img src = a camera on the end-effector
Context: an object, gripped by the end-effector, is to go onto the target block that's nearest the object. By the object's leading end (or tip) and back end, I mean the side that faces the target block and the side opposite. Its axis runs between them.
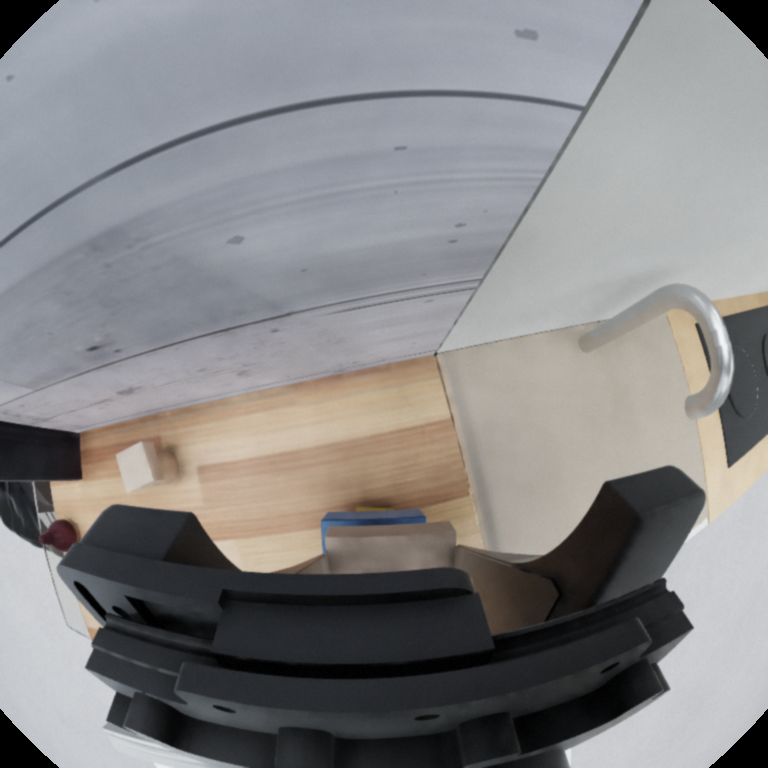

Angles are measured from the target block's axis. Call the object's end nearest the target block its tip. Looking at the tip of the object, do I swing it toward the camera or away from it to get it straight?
Away
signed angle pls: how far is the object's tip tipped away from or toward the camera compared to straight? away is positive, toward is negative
-8.7°
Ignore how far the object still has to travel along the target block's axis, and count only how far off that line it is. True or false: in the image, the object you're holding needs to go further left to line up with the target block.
True
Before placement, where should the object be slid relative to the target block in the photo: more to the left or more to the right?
It should be slid more to the left.
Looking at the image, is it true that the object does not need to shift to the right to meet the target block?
Yes
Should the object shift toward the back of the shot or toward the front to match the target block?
Toward the back
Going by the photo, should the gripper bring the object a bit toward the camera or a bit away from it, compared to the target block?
A bit away from the camera, 0.9 mm.
